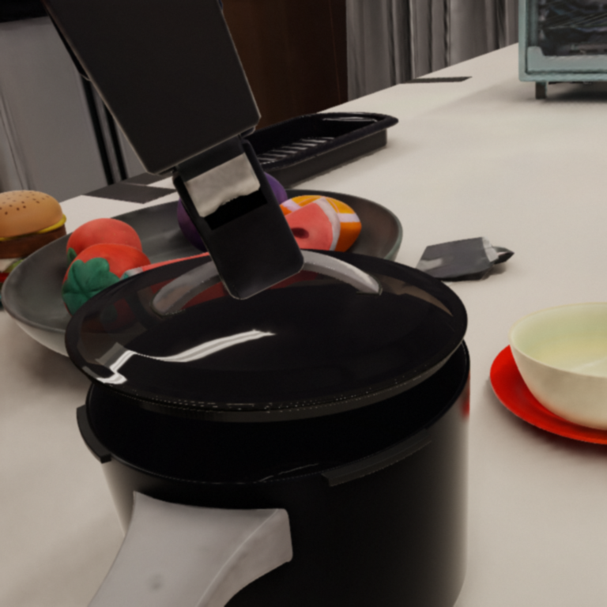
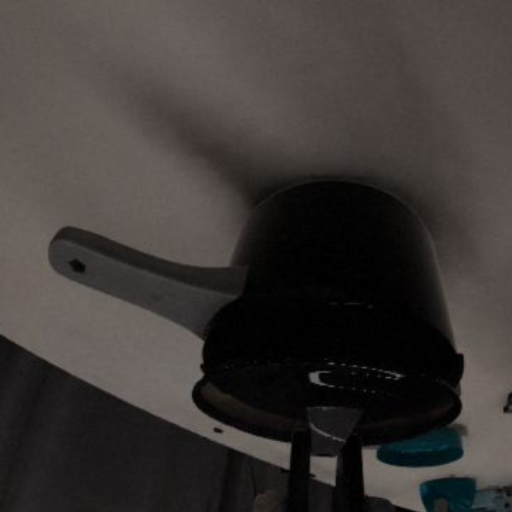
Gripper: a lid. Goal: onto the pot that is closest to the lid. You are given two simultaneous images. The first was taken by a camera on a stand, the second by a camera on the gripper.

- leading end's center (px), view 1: (268, 324)
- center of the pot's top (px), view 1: (275, 361)
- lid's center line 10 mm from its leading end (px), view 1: (266, 292)
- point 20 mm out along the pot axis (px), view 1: (266, 300)
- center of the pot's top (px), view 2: (329, 379)
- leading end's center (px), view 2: (326, 406)
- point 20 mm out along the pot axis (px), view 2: (326, 422)
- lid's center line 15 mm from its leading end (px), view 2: (324, 440)
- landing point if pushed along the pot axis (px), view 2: (328, 379)
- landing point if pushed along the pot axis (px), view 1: (274, 362)

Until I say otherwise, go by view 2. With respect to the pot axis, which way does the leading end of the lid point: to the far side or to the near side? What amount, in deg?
6 degrees to the near side

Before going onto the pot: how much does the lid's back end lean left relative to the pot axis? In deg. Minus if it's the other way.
0

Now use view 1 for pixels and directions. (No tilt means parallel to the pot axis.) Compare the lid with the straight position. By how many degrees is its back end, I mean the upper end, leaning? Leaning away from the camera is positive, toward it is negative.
+2°
